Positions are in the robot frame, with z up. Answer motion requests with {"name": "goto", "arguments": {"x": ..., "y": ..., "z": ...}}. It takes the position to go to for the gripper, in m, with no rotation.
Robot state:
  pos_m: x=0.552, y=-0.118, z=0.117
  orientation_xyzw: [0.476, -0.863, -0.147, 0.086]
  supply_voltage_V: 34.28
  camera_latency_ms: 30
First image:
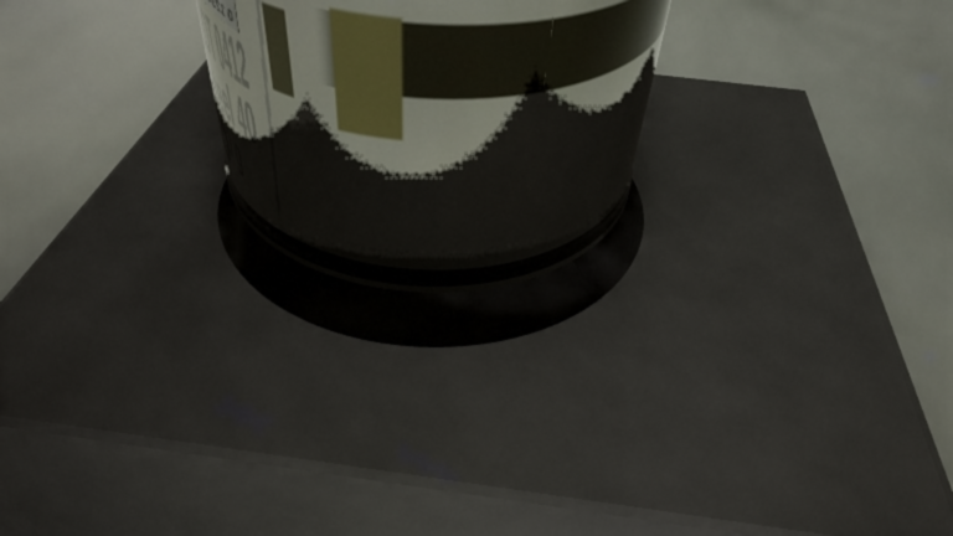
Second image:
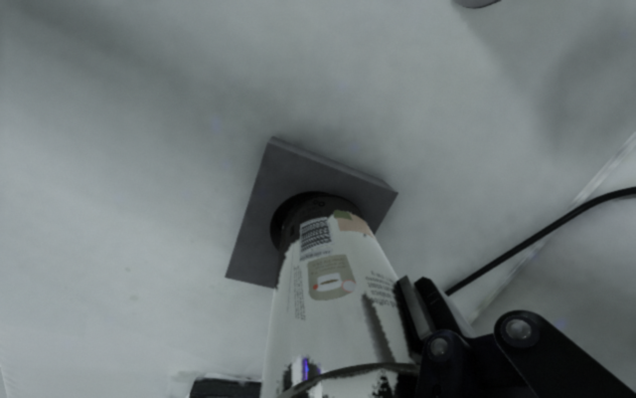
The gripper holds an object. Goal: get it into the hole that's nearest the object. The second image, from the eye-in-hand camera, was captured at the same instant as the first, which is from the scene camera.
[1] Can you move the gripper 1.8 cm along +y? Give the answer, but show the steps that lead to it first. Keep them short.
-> Now at x=0.552, y=-0.118, z=0.117
Move by x=0.000, y=0.018, z=0.000
x: 0.552 + 0.000 = 0.552
y: -0.118 + 0.018 = -0.100
z: 0.117 + 0.000 = 0.117
=> {"name": "goto", "arguments": {"x": 0.552, "y": -0.100, "z": 0.117}}

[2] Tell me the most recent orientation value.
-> [0.476, -0.863, -0.147, 0.086]

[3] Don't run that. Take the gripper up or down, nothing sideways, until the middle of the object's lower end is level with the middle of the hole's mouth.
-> {"name": "goto", "arguments": {"x": 0.552, "y": -0.118, "z": 0.115}}
